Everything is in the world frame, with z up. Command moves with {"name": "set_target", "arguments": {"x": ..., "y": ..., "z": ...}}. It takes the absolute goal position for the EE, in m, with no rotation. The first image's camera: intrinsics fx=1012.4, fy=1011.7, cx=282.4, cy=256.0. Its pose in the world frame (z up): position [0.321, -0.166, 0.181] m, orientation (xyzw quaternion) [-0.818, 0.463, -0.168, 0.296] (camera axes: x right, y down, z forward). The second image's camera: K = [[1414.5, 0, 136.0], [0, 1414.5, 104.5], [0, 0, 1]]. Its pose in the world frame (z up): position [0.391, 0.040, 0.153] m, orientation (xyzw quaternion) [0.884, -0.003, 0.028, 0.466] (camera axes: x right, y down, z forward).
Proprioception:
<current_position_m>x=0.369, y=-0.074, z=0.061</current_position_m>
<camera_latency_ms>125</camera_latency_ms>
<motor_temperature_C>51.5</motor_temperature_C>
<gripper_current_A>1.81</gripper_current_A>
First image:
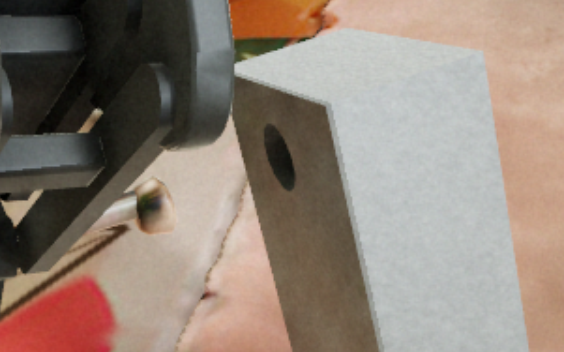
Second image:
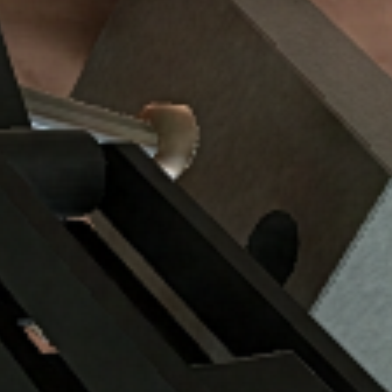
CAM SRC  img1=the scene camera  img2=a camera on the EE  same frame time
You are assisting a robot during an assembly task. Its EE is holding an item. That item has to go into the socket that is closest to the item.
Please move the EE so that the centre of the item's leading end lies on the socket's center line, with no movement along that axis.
{"name": "set_target", "arguments": {"x": 0.366, "y": -0.079, "z": 0.068}}
